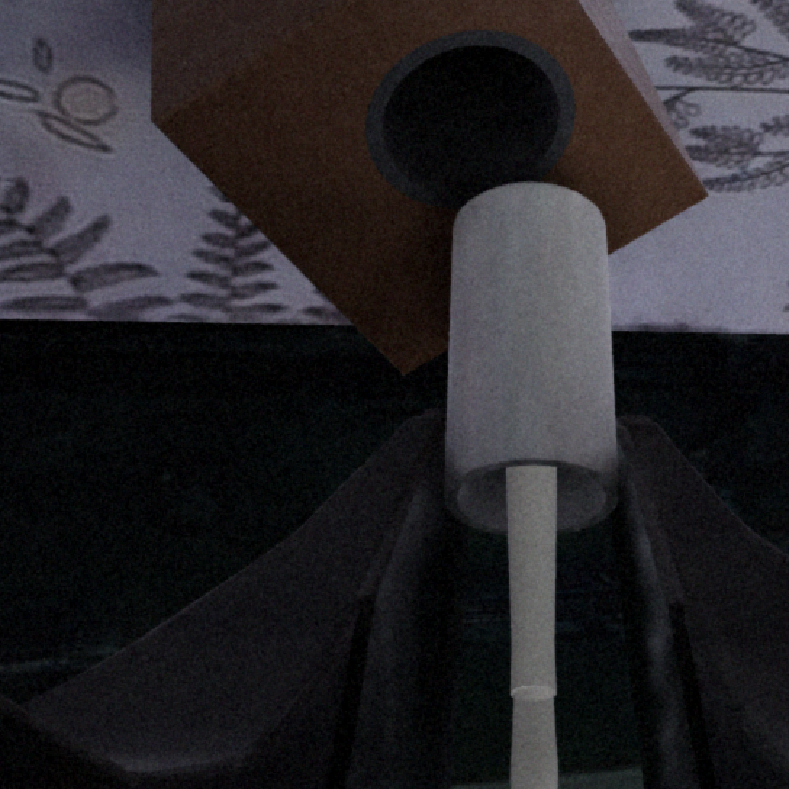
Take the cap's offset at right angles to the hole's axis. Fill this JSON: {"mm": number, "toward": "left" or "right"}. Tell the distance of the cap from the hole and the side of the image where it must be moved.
{"mm": 2.4, "toward": "left"}
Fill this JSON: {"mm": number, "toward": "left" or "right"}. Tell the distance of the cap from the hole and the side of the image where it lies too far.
{"mm": 2.4, "toward": "right"}
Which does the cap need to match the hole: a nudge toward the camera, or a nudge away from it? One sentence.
It needs a nudge toward the camera.
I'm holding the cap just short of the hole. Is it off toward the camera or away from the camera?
It's off away from the camera.
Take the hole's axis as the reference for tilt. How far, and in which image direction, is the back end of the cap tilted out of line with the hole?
14° to the left
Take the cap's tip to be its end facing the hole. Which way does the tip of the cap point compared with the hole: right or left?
Right
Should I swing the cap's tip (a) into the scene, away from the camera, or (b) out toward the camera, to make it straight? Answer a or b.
a
